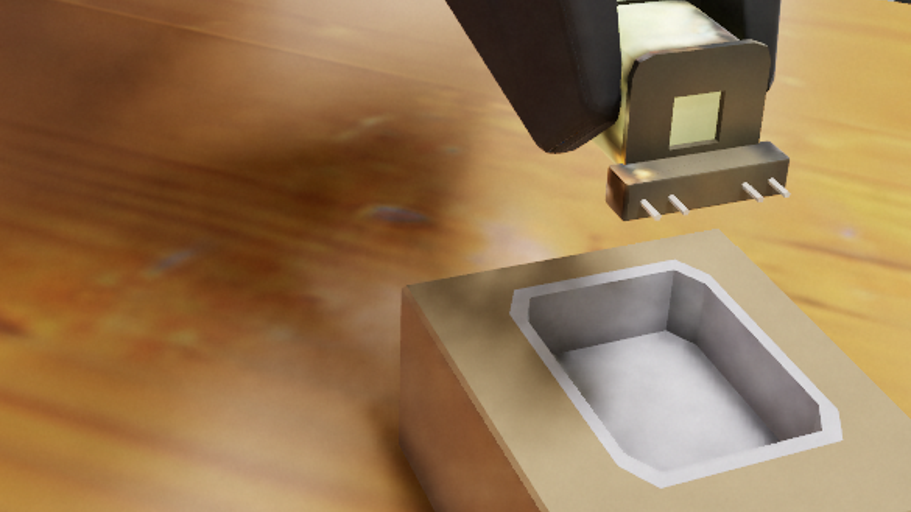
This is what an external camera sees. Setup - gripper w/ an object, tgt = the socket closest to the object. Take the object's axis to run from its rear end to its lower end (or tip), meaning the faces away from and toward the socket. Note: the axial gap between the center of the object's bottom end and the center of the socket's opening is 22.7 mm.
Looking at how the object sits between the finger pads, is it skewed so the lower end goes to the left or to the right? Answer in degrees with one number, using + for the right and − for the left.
-1

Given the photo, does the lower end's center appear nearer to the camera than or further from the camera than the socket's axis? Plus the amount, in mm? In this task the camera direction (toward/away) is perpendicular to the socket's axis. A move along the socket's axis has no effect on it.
further, 1 mm

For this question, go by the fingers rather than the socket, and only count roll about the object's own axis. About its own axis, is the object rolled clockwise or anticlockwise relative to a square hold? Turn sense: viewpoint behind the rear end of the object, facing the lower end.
clockwise

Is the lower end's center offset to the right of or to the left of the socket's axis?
left

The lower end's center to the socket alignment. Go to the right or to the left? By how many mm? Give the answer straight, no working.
right, 4 mm

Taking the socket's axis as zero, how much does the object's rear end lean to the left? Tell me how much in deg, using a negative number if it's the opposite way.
1

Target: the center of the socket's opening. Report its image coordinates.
[668, 360]

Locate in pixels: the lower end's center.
[656, 160]

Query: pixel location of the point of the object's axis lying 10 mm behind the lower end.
[666, 64]

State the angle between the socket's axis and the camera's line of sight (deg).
54°

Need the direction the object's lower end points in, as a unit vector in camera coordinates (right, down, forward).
[-0.07, 0.86, 0.51]

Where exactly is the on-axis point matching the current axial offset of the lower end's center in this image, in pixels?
[695, 169]

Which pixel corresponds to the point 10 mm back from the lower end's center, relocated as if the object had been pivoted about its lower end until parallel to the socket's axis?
[668, 65]

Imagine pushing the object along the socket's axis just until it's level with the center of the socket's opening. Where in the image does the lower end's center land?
[633, 350]
